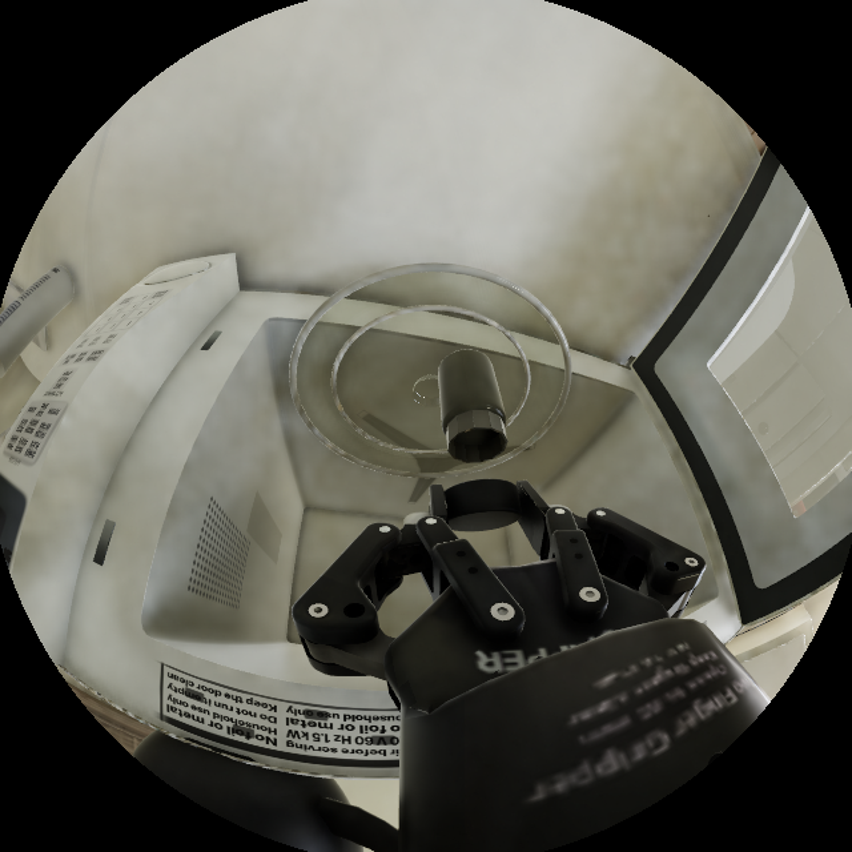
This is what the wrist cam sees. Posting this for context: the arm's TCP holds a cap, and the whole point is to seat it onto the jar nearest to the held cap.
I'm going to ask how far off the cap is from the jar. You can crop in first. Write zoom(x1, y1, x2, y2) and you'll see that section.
zoom(390, 390, 550, 550)
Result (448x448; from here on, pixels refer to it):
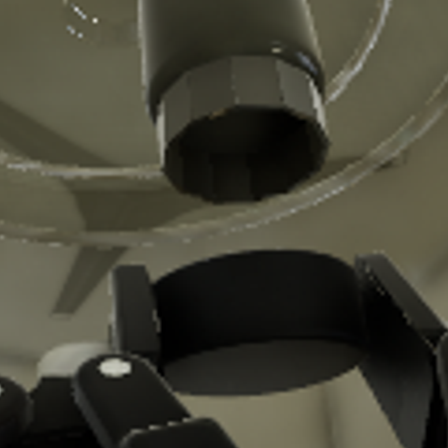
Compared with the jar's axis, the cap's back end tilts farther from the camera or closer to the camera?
farther
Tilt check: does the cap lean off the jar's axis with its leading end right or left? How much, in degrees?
1° right
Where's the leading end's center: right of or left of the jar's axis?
left
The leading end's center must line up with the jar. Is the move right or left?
right
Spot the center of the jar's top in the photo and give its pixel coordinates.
[246, 158]
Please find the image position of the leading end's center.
[250, 289]
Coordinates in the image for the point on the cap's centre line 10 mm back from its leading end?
[255, 337]
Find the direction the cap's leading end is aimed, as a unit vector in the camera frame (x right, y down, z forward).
[-0.02, -0.83, 0.55]
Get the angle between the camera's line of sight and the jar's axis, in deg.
55
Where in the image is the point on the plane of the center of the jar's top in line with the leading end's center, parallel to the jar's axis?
[233, 161]
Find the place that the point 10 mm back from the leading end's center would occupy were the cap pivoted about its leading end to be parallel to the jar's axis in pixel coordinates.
[256, 335]
